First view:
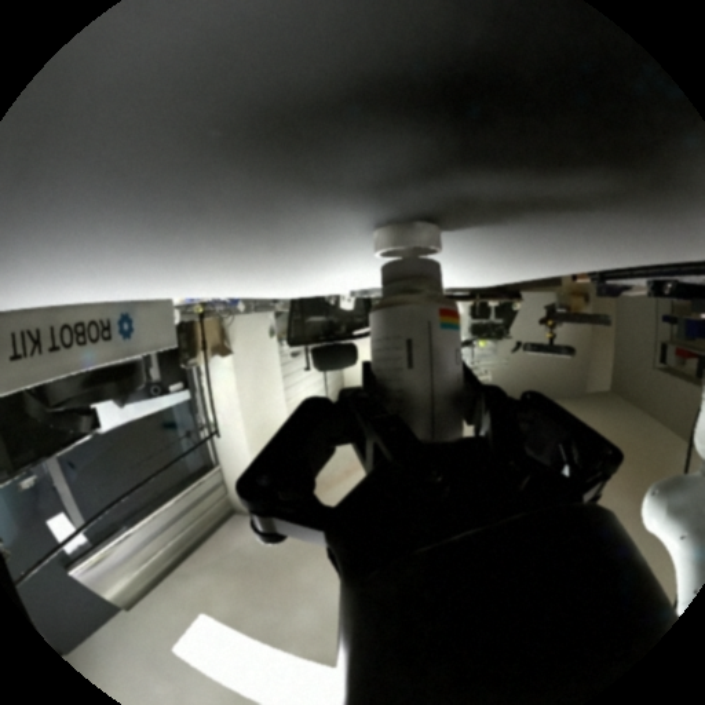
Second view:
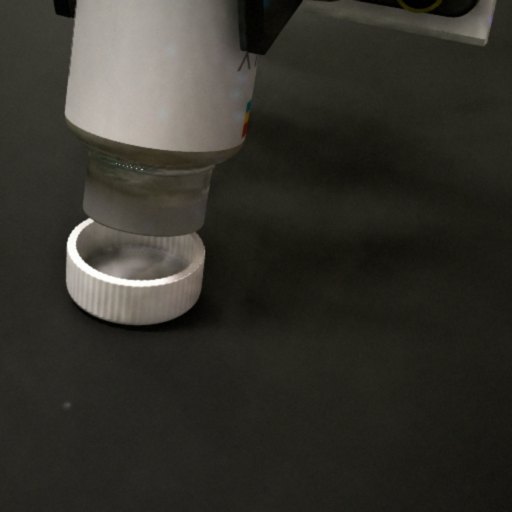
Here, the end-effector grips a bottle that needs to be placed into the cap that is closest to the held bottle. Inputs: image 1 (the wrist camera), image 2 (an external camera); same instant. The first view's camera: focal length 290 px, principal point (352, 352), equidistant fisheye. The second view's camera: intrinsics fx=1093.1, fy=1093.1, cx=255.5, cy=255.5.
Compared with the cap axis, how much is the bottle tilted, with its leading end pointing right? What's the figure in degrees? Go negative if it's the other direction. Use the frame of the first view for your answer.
-0.6
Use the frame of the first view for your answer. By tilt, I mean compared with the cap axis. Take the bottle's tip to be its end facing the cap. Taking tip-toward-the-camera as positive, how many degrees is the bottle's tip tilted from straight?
-12.5 degrees
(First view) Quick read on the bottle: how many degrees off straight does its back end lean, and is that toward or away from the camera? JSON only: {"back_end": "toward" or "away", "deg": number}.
{"back_end": "toward", "deg": 12.5}
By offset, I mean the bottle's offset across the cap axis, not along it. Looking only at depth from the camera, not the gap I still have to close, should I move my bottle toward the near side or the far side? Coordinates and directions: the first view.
Toward the far side.
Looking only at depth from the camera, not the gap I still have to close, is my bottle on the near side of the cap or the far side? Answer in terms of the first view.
It's on the near side.
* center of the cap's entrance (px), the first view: (408, 253)
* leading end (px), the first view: (410, 268)
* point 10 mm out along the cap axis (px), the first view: (409, 269)
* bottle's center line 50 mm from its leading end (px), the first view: (416, 355)
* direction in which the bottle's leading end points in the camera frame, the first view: [-0.03, -1.00, 0.06]
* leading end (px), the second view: (143, 213)
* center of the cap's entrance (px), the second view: (136, 245)
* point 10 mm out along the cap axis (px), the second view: (138, 216)
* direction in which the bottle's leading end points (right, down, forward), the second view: [-0.16, 0.92, 0.36]
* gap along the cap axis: 9.3 mm
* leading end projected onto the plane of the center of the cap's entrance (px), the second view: (141, 240)
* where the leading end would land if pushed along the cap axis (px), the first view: (409, 252)
